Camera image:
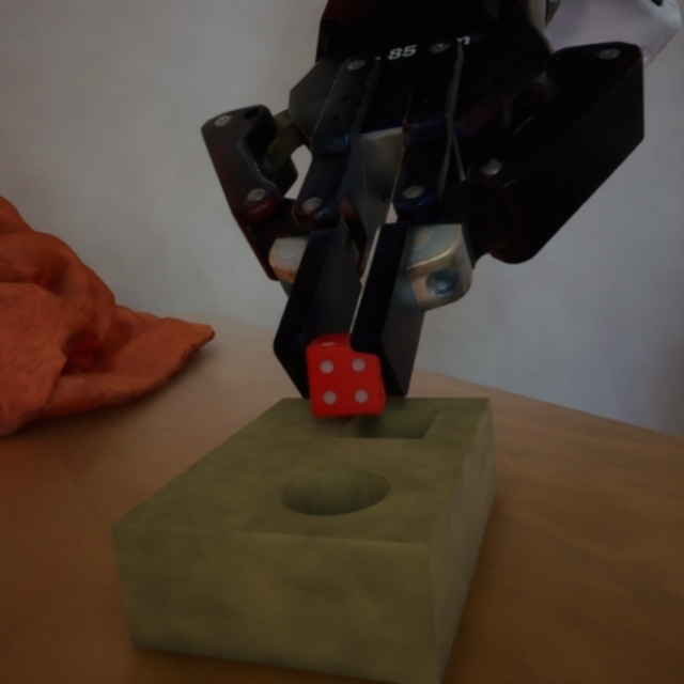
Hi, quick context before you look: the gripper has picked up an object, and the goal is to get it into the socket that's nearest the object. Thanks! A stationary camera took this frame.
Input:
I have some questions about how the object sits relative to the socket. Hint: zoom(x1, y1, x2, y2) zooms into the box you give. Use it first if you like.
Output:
zoom(160, 280, 430, 550)
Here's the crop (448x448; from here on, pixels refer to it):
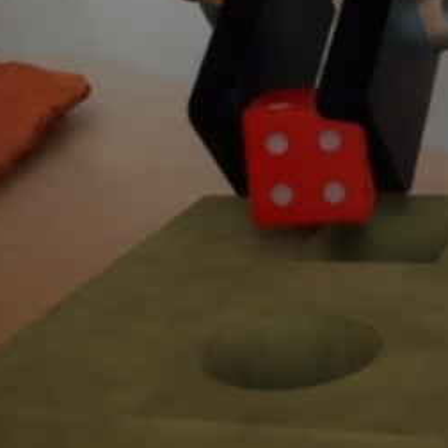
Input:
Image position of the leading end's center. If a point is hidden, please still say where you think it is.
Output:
(317, 208)
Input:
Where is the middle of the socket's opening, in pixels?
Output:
(380, 237)
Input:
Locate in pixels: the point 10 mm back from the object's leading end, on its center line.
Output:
(311, 137)
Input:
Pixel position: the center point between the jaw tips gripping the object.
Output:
(298, 156)
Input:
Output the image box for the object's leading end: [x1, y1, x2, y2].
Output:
[252, 190, 377, 228]
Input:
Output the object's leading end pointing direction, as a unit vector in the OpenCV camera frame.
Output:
[0.09, 0.98, 0.19]
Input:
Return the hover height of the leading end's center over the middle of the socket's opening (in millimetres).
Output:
3.1
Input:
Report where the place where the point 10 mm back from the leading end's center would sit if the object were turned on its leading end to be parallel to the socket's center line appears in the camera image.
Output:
(310, 137)
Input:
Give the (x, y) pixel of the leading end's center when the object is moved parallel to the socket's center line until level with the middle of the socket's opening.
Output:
(319, 230)
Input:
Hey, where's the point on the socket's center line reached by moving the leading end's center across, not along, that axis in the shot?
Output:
(378, 214)
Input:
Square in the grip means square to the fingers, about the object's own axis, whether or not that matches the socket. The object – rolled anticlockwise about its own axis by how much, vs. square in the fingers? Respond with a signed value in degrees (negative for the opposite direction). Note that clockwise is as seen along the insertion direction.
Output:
15
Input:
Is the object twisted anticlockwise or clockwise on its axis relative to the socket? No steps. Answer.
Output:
Anticlockwise
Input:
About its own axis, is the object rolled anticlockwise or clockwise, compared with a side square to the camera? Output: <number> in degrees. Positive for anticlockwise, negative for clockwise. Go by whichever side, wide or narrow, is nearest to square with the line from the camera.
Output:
-8
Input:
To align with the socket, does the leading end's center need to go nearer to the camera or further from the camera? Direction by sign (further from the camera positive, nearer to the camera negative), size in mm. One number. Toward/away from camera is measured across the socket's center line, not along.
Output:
-5.4
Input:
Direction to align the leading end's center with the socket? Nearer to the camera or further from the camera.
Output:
Nearer
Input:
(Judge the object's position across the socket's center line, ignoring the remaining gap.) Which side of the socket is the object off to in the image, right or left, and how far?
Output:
Left, 8.0 mm
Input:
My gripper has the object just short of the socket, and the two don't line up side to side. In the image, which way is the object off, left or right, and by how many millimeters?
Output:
Left, 8.0 mm
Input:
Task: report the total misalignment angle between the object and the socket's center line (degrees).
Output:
1
